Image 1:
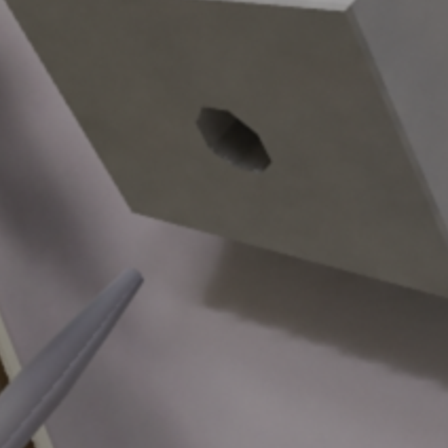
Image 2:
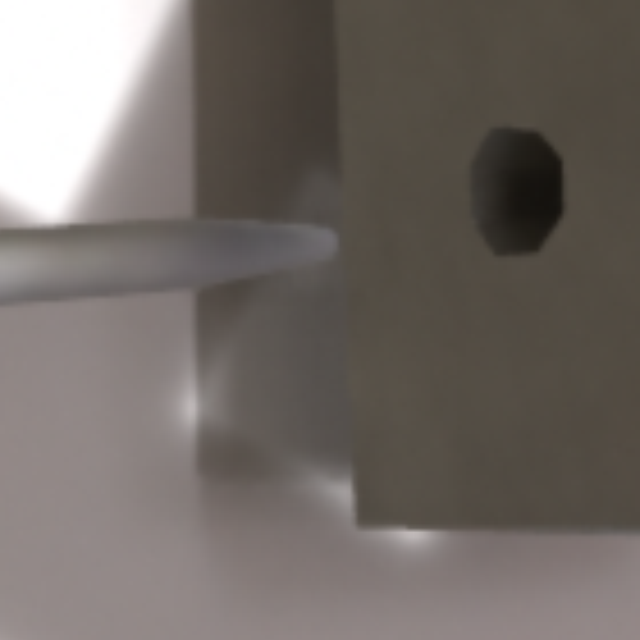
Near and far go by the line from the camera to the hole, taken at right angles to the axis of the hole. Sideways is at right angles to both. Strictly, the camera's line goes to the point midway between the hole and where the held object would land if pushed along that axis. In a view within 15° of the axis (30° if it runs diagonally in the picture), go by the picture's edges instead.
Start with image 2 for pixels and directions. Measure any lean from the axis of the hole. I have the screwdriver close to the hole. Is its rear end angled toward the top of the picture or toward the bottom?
Bottom
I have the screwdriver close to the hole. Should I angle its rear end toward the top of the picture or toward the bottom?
Top
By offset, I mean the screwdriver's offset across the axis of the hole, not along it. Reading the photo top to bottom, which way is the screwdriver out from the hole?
Toward the bottom
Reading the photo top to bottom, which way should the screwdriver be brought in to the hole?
Toward the top
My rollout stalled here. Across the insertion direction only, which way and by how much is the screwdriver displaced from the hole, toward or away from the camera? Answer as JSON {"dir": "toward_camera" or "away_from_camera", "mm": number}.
{"dir": "toward_camera", "mm": 1.9}
